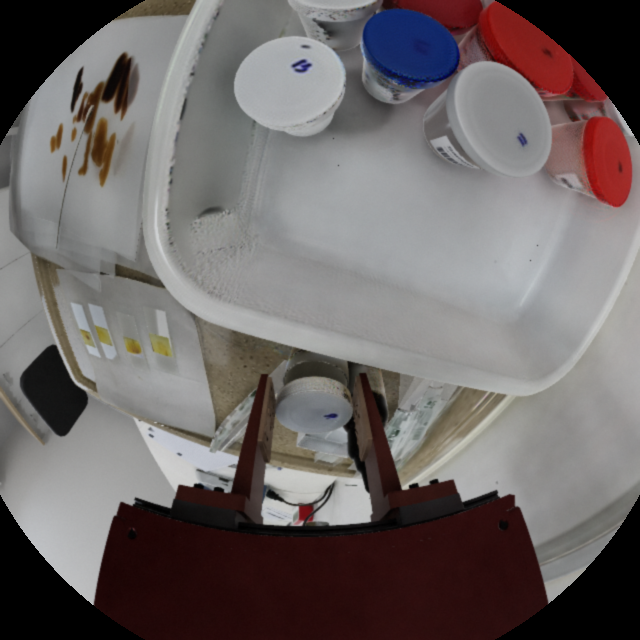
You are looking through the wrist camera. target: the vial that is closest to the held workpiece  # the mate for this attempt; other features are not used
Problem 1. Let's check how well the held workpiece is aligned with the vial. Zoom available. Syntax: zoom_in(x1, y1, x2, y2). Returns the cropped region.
zoom_in(260, 320, 390, 450)
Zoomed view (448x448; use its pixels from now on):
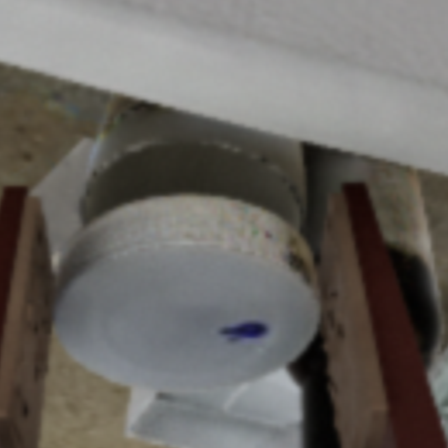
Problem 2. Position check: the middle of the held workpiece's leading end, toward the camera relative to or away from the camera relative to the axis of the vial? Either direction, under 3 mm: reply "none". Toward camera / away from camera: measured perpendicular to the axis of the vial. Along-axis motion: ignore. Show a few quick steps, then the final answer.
Leading end at [185, 280], vial at [192, 224]
Gap along the axis ≈ 9.7 mm
Pushed straight on, it lands at [189, 238]
Its miss has a component of 14.7 px away from the camera
Scale that way ≈ 3.91 px/mm
Offset = 14.7 / 3.91 = 3.8 mm
Answer: away
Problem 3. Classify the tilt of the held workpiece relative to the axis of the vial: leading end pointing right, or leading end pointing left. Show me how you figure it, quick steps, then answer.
Leading end at [185, 280]
10 mm back along its center line: [187, 330]
If it were straight, that would be at [181, 328]
The difference has a component of 6.0 px right
At about 6.37 px/mm, that's 6.0 / 6.37 = 0.9 mm
Its tail end leans asin(0.9 / 10) = 5° that way, so its leading end points left
Answer: left
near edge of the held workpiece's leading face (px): [193, 193]
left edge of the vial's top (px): [78, 212]
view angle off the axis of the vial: 47°
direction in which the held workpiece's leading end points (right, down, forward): [-0.04, -0.56, 0.83]
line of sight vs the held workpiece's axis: 52°
